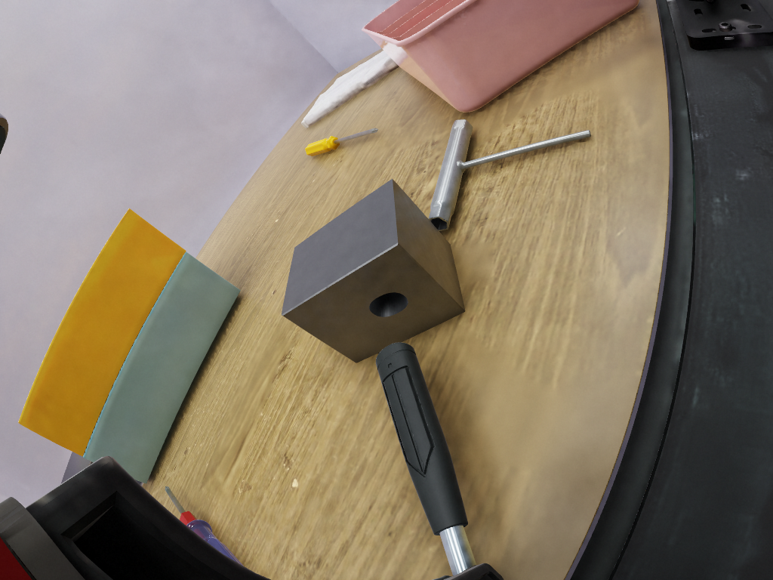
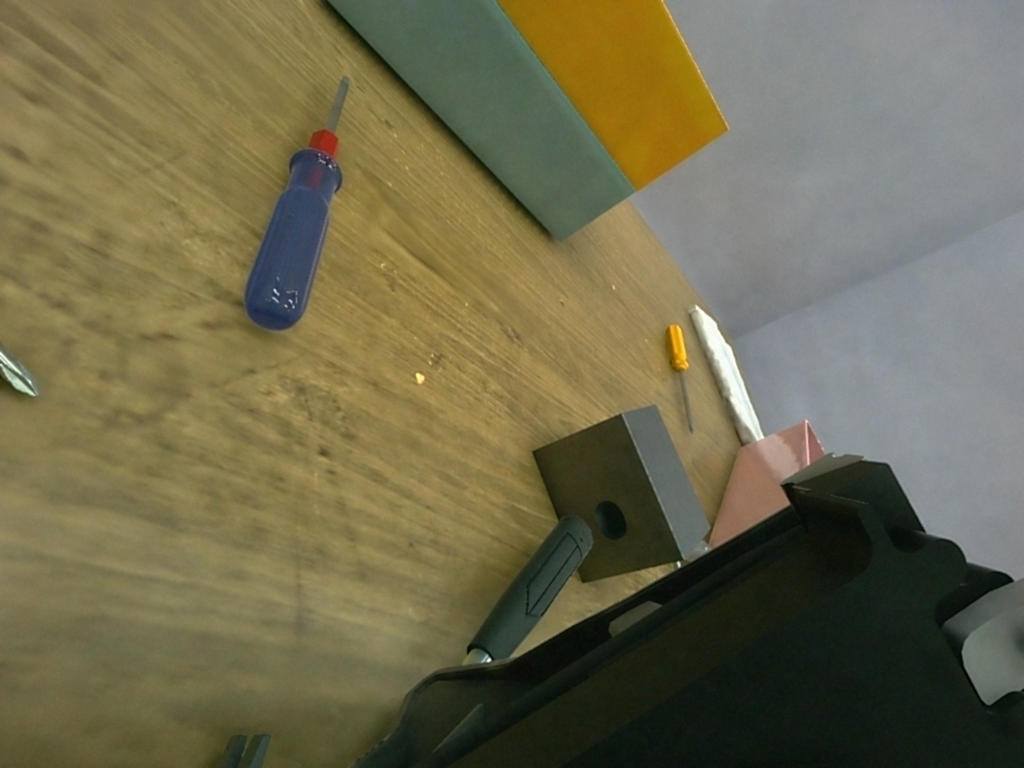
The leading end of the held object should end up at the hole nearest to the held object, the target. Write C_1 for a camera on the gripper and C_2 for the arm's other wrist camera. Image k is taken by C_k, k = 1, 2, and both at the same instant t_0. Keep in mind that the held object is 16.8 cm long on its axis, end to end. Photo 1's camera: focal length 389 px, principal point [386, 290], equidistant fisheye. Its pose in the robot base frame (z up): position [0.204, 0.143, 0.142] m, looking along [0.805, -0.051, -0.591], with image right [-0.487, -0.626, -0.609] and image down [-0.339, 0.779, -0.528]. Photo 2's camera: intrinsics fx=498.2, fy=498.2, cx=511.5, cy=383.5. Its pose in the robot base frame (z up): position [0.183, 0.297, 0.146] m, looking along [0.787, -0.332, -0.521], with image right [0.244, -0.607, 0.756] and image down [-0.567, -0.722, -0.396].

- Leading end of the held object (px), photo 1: [393, 352]
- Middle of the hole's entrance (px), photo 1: [388, 305]
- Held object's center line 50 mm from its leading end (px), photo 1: [424, 450]
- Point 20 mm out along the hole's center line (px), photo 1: [390, 339]
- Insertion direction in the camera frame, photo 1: [-0.03, -0.73, 0.68]
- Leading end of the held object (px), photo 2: [577, 531]
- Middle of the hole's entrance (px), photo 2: [610, 520]
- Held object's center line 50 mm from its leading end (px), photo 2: [527, 597]
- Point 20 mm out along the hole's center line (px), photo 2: [593, 532]
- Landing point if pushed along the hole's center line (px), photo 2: [597, 518]
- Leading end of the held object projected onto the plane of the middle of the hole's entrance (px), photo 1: [391, 313]

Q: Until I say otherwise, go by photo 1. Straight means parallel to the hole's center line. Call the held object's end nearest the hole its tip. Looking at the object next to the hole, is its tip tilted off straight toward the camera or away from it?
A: Its tip is tilted off away from the camera.

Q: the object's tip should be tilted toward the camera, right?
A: yes

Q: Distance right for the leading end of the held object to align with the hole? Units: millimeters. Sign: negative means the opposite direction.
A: -1.3

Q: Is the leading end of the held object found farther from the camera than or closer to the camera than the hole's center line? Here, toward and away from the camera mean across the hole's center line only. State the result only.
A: Farther

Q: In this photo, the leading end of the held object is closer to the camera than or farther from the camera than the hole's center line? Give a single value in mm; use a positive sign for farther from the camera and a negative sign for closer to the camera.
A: 6.6

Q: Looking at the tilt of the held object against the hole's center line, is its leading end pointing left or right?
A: Left
